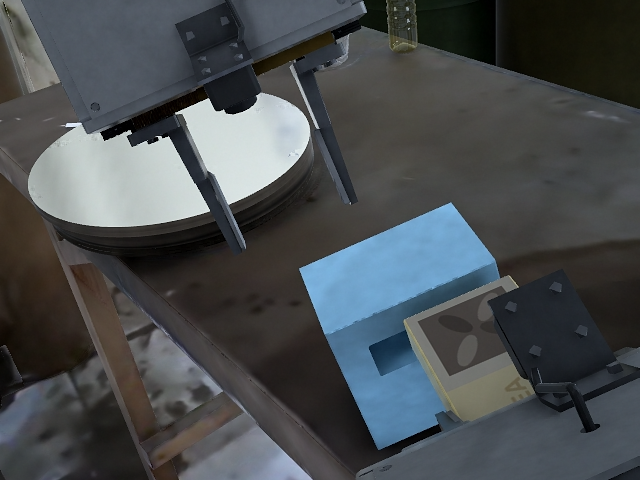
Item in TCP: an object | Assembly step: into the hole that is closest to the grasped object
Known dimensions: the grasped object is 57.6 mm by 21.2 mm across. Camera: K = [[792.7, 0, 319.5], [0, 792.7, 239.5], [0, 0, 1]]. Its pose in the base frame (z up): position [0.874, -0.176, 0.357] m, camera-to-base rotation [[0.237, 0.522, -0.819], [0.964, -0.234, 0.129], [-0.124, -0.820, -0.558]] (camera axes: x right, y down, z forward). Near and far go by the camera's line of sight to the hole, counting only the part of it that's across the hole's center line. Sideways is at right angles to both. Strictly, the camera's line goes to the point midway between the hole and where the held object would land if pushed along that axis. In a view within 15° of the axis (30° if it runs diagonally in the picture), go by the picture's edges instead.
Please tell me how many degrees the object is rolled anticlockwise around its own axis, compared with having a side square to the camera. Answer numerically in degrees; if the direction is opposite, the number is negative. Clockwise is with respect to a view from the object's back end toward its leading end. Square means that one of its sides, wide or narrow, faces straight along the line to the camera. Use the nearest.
-14

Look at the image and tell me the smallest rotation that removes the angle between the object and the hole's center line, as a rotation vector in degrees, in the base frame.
[0, 0, -1]

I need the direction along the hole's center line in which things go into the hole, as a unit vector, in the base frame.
[-1.00, 0.00, 0.00]

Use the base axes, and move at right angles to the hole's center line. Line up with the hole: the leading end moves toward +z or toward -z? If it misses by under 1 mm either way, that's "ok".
-z

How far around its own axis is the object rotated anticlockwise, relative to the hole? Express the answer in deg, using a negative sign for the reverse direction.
-2

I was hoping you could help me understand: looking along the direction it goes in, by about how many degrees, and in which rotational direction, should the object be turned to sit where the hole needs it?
2° counterclockwise

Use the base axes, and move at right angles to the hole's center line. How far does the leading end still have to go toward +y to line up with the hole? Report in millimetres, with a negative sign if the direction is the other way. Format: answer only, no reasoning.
-13.9

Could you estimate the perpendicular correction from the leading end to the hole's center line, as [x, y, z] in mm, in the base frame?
[0.0, -13.9, -24.3]

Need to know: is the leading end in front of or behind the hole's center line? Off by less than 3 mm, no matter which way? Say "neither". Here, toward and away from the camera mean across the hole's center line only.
in front

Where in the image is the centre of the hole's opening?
[426, 338]

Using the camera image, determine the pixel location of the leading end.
[459, 311]

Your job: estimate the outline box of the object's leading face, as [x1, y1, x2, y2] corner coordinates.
[402, 273, 515, 348]

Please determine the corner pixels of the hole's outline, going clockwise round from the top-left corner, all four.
[367, 346], [474, 299], [483, 331], [380, 376]

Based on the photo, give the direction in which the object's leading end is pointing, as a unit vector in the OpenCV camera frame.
[-0.25, -0.52, 0.82]

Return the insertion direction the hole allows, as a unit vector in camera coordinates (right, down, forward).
[-0.24, -0.52, 0.82]

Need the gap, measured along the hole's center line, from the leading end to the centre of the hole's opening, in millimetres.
13.0 mm

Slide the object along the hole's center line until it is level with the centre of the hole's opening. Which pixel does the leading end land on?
[450, 296]
